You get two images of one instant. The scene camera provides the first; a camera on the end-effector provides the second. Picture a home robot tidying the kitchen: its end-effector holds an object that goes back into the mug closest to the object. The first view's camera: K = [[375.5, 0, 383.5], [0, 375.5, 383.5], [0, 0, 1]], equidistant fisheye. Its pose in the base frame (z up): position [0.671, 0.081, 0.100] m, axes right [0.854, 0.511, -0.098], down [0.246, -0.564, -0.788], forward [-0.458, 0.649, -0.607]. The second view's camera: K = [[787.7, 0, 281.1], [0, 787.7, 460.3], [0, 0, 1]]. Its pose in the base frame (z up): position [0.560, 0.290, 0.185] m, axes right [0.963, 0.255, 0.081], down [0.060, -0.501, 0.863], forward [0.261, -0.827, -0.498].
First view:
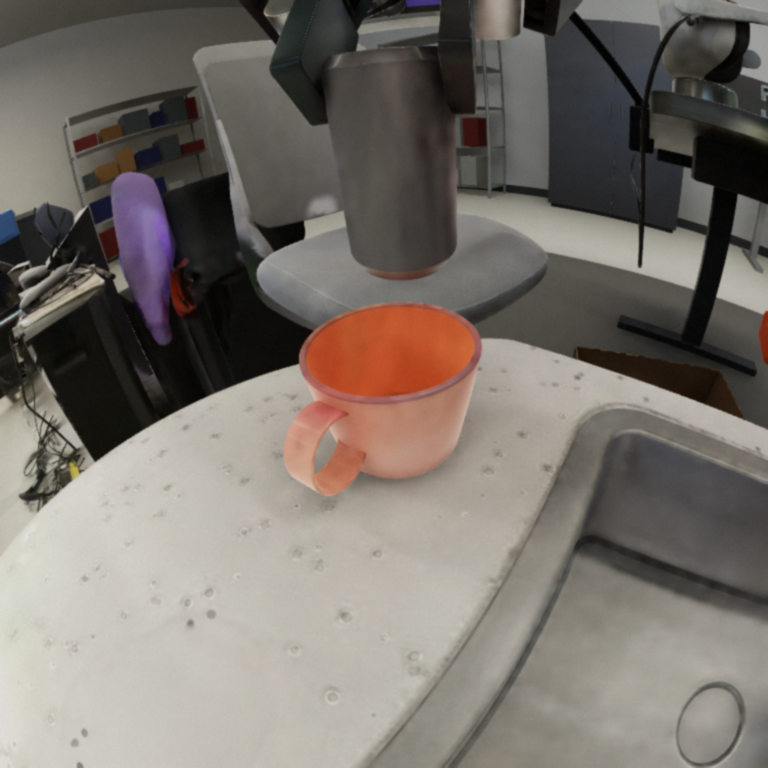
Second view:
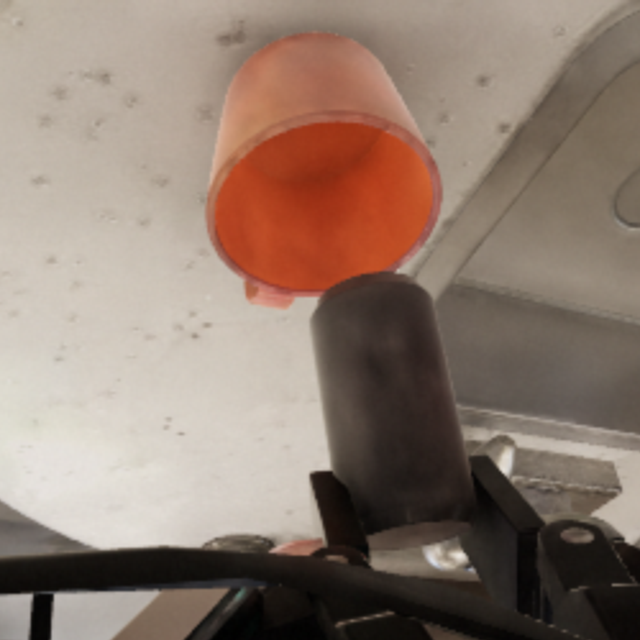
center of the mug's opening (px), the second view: (324, 218)
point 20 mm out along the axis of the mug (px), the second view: (333, 279)
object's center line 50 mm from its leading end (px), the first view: (386, 69)
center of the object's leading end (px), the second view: (367, 300)
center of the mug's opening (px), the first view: (389, 341)
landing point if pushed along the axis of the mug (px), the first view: (411, 341)
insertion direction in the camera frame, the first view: [0.10, 0.79, 0.61]
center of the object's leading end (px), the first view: (404, 256)
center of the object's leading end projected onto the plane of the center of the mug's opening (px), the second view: (352, 214)
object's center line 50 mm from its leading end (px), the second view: (408, 514)
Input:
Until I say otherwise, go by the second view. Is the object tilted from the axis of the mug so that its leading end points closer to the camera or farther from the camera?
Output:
closer
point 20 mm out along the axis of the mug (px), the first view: (382, 281)
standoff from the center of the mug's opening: 27 mm
